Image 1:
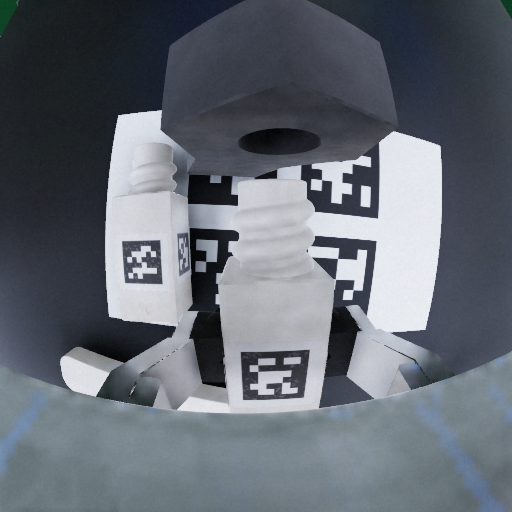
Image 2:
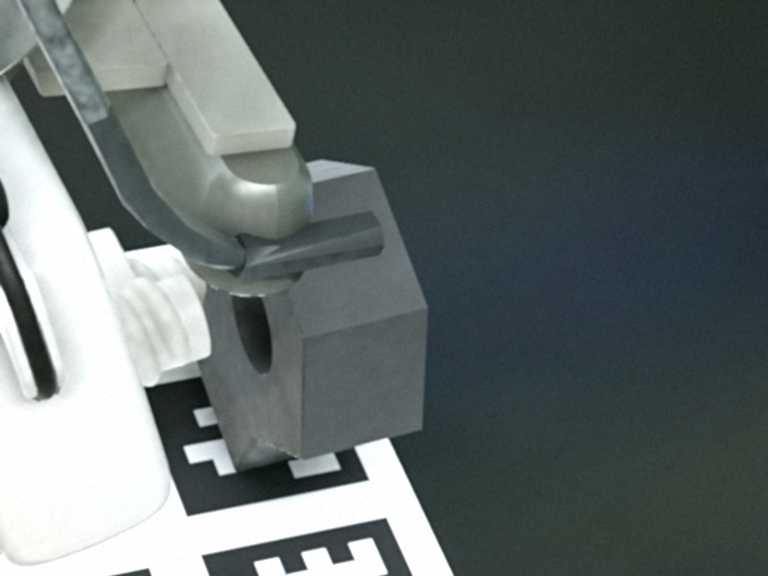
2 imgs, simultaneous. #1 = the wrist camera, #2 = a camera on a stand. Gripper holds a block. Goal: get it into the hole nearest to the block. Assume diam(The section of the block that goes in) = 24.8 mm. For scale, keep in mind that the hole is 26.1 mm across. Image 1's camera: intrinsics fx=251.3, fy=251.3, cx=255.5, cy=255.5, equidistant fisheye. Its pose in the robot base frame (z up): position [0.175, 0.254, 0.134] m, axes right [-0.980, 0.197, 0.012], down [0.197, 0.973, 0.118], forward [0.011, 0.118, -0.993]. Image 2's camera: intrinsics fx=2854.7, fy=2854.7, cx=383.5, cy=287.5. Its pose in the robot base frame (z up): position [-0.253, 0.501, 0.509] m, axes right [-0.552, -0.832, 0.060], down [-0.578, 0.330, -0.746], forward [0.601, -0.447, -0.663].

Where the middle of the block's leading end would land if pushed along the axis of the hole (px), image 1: x=270, y=139
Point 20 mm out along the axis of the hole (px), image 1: x=281, y=206
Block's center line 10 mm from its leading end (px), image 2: x=155, y=328
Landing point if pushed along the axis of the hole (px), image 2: x=247, y=302
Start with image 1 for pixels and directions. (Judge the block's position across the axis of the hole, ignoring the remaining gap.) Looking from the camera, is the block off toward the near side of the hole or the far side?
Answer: Near side
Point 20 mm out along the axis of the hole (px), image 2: x=171, y=341
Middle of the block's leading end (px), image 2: x=195, y=315
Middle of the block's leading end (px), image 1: x=272, y=181
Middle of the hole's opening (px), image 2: x=251, y=321
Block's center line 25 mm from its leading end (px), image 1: x=273, y=264
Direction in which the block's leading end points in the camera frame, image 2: [0.92, -0.30, 0.26]
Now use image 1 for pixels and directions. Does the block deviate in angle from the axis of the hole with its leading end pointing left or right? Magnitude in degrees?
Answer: 1 degree right
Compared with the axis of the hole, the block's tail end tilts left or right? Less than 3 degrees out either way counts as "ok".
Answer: ok
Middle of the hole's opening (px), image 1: x=279, y=143
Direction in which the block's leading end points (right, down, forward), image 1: [-0.02, -0.97, -0.22]
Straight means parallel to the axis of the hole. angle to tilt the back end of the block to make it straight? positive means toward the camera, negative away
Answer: +6°
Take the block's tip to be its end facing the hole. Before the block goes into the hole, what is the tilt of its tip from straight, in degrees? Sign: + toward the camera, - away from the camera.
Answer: +6°
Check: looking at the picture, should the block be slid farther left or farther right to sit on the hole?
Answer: Farther right
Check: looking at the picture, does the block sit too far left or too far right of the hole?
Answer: Too far left
